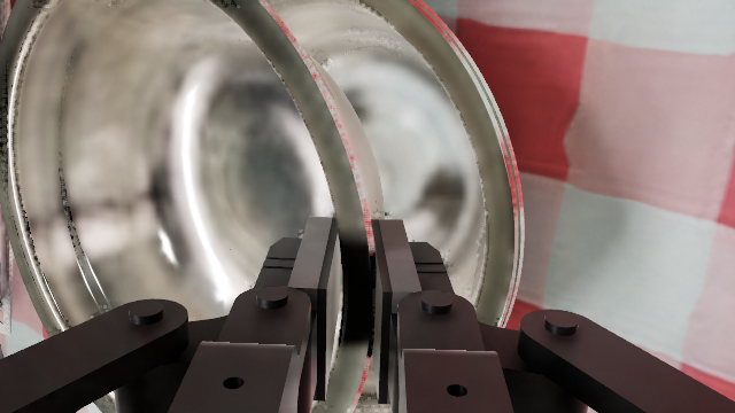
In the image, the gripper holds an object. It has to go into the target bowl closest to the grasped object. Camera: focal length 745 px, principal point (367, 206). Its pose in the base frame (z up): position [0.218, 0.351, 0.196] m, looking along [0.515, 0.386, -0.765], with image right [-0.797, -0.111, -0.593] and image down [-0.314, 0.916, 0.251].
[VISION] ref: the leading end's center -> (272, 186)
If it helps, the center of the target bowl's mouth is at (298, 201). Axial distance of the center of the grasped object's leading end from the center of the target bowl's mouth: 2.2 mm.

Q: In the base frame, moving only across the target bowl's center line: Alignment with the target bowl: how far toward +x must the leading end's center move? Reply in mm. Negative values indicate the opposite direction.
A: -8.2
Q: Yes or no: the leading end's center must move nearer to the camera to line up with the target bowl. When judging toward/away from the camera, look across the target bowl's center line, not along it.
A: yes
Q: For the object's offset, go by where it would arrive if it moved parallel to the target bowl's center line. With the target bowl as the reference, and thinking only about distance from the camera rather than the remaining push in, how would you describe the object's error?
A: Further from the camera than the target
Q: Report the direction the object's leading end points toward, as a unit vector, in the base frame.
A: [0.00, 0.01, -1.00]
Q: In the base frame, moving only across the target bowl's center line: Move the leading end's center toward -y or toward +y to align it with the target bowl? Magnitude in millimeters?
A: +y, 2.5 mm
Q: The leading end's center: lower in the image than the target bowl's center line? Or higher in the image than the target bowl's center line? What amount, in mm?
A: higher, 6.5 mm
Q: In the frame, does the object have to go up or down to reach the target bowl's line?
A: It has to go down in the frame.
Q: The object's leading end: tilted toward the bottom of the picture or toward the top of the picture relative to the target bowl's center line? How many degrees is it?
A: 0°
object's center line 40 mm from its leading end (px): (157, 223)
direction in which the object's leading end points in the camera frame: [0.59, -0.24, 0.77]
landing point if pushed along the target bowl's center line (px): (277, 184)
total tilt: 0°
